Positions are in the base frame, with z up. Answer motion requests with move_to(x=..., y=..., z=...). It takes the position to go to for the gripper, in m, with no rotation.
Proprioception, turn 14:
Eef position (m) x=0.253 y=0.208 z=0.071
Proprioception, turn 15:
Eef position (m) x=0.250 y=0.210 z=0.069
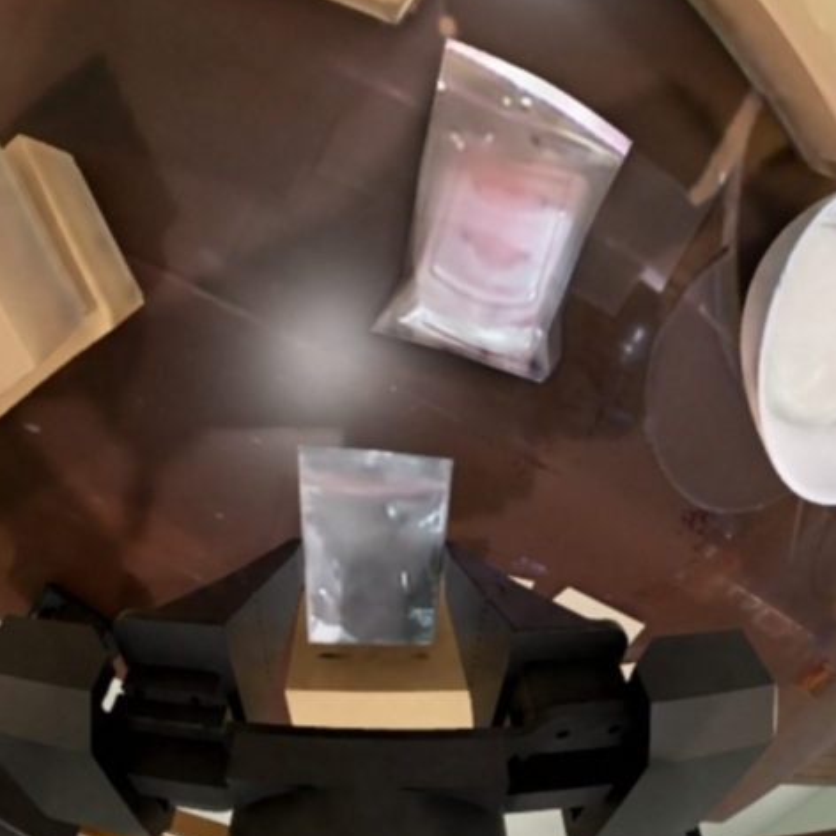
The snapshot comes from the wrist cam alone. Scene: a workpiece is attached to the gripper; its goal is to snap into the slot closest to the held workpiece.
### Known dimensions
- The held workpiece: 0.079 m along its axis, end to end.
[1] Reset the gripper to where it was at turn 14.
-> move_to(x=0.253, y=0.208, z=0.071)
